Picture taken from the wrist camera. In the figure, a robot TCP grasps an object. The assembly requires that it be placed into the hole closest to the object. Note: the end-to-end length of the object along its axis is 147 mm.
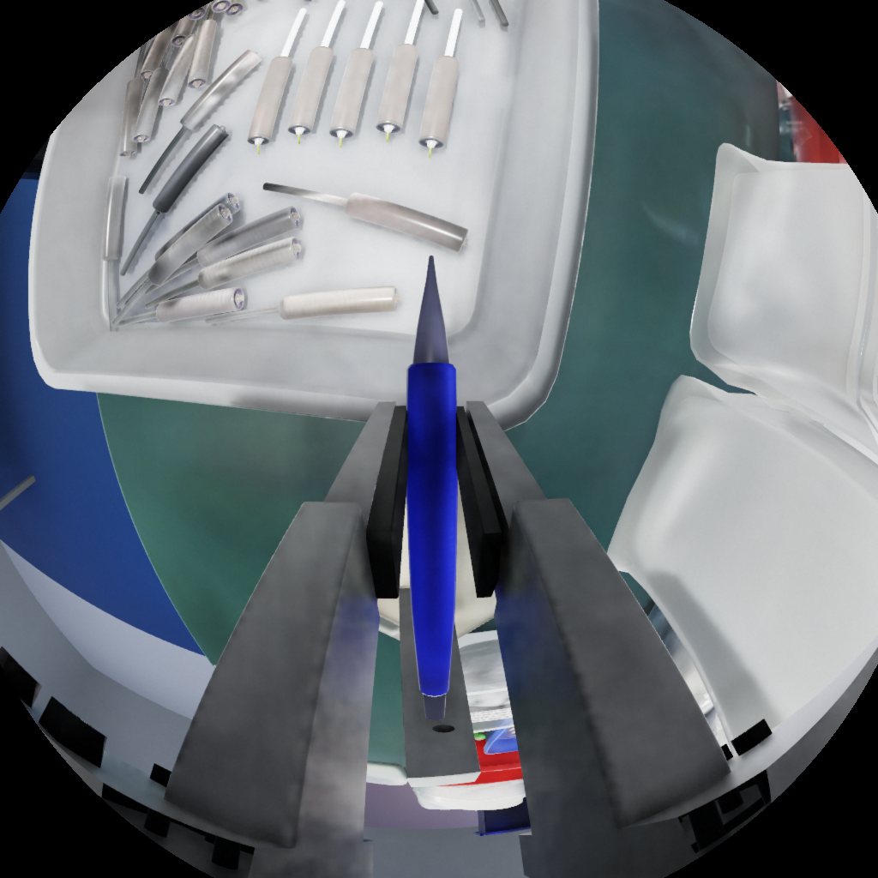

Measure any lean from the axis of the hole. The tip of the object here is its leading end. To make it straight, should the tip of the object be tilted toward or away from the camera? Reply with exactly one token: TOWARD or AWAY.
AWAY
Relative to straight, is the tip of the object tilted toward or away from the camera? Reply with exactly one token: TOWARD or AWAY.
TOWARD
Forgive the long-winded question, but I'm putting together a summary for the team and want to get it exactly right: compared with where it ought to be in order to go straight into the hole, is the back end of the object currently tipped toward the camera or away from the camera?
Away
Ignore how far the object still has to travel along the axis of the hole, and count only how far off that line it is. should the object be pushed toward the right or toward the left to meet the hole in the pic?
toward the right
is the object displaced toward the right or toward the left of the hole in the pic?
toward the left
